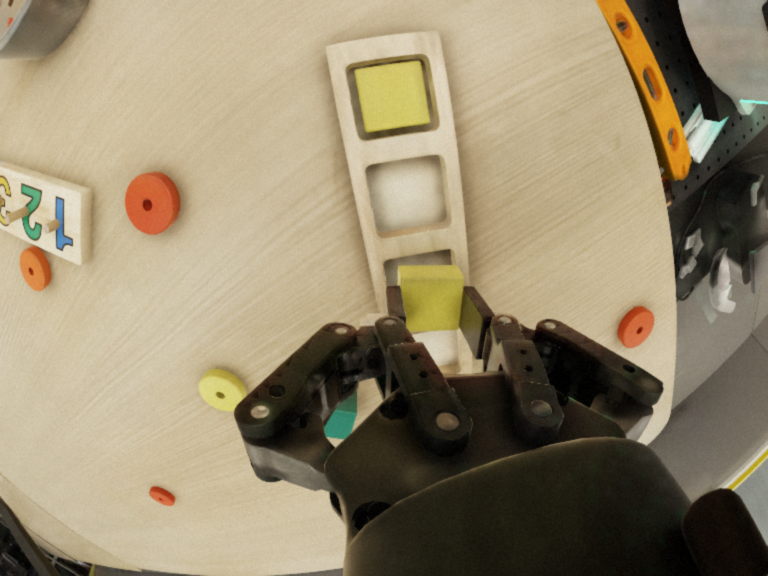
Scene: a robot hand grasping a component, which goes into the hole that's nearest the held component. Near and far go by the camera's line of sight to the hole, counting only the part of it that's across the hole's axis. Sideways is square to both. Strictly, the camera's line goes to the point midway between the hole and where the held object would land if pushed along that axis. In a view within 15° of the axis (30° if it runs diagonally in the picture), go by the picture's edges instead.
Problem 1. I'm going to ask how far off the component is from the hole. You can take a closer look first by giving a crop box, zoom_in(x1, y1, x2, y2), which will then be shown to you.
zoom_in(330, 180, 490, 340)
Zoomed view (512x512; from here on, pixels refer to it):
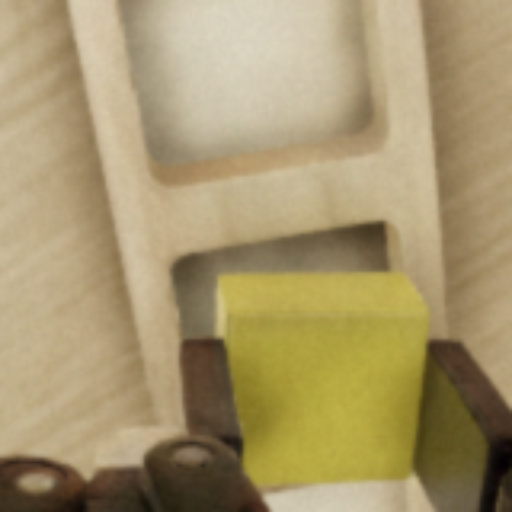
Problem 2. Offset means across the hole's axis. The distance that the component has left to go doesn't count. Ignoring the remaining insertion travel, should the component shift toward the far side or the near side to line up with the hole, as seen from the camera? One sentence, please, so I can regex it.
It should shift toward the near side.
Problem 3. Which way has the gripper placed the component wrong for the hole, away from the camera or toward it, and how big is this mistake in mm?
Away from the camera, 1.0 mm.
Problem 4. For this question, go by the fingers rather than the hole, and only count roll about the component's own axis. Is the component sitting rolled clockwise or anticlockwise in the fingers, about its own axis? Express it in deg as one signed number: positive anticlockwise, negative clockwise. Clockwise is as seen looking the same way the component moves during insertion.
0.5
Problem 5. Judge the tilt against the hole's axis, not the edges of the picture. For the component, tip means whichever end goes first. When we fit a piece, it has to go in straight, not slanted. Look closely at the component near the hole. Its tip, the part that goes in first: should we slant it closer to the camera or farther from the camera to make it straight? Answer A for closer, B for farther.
A
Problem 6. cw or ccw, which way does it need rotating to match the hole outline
ccw
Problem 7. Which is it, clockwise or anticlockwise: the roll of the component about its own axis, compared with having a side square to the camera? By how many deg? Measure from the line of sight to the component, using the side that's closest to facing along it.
clockwise, 22.7 degrees
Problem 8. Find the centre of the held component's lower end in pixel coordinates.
(307, 357)
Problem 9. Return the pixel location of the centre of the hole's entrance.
(297, 340)
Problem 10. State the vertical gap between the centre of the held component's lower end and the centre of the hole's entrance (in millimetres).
4.9 mm
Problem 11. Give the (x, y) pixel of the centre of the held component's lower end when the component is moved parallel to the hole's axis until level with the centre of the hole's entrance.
(303, 344)
